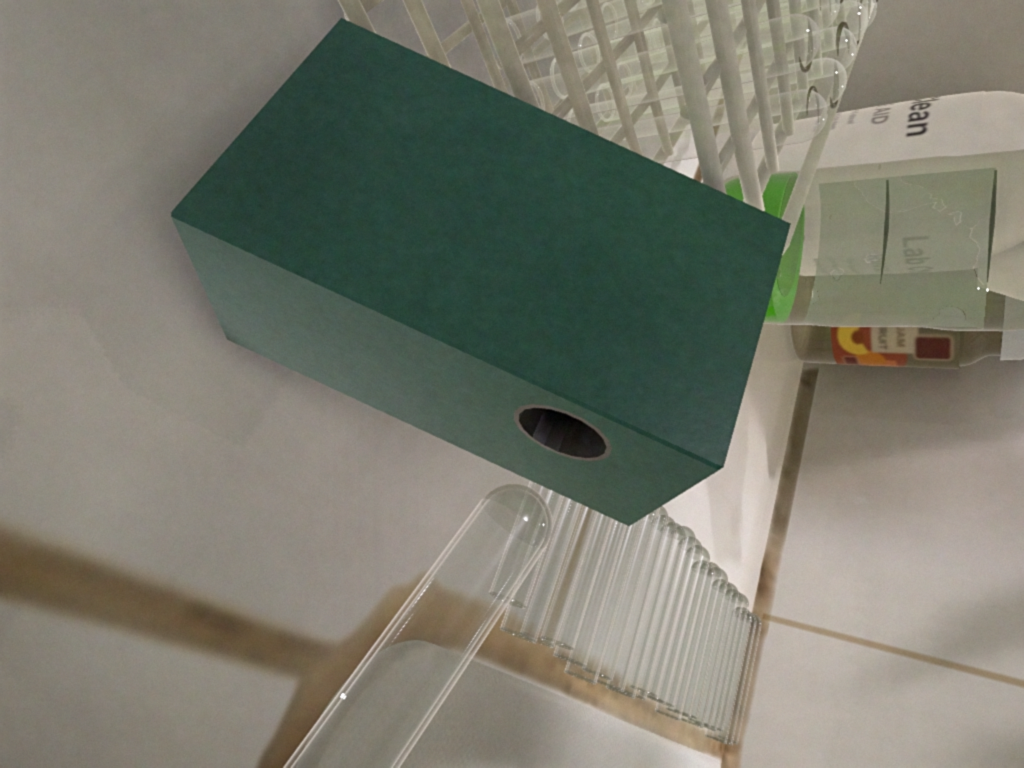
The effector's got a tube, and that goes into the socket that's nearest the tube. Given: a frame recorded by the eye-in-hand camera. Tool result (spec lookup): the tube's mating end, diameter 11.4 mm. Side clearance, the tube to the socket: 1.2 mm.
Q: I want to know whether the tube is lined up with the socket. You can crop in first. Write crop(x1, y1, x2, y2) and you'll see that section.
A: crop(250, 278, 740, 768)
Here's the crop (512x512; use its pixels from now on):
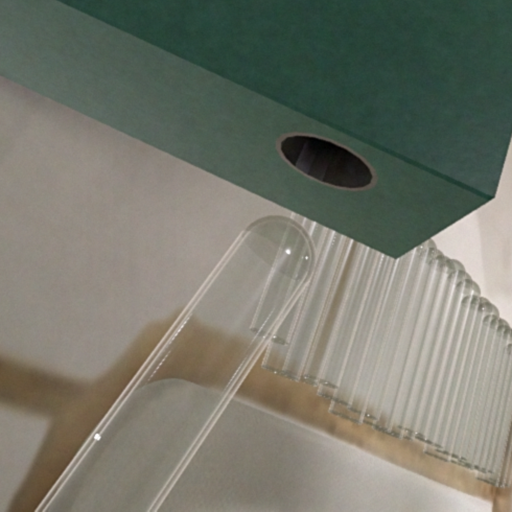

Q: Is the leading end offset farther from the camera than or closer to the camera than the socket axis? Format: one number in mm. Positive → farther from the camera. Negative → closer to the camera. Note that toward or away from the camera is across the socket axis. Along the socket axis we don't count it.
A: 3.5

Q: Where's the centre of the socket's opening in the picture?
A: (325, 162)

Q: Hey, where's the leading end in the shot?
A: (297, 224)

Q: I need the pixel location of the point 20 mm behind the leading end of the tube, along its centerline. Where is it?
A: (211, 346)

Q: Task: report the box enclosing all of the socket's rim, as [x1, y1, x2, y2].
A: [280, 135, 372, 187]

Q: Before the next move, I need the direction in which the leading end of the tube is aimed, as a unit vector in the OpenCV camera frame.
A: [0.57, -0.72, 0.41]

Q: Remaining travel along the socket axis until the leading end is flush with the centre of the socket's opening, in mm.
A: 8.8 mm

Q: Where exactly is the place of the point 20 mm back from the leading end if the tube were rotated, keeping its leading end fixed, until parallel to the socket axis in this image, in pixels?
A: (240, 363)

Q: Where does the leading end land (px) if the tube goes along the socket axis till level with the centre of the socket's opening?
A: (319, 171)

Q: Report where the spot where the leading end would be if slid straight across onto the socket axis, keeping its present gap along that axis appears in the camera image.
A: (303, 217)
